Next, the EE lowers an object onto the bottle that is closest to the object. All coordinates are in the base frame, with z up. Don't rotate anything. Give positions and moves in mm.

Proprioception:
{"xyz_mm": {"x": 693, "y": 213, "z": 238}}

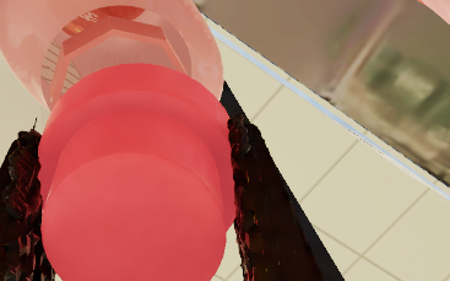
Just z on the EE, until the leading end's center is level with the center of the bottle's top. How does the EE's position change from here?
{"x": 0, "y": 0, "z": -26}
